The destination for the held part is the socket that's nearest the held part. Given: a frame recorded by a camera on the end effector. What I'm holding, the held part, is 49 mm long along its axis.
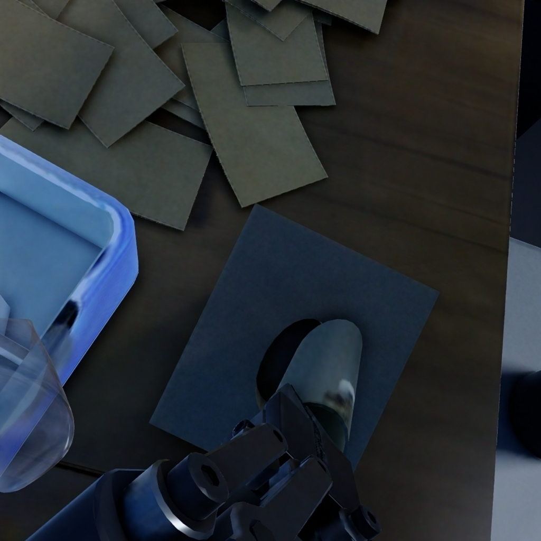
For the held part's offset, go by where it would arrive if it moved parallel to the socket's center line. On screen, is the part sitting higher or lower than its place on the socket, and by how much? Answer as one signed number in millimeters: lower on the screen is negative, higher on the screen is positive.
+7.1 mm
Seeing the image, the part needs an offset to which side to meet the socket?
The left
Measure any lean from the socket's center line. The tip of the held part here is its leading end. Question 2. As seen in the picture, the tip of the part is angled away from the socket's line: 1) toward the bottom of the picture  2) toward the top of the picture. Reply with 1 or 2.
2
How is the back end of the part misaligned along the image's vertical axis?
Tilted down
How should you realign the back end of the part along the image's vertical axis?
Tilt it up
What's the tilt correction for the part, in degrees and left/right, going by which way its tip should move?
15.6° left
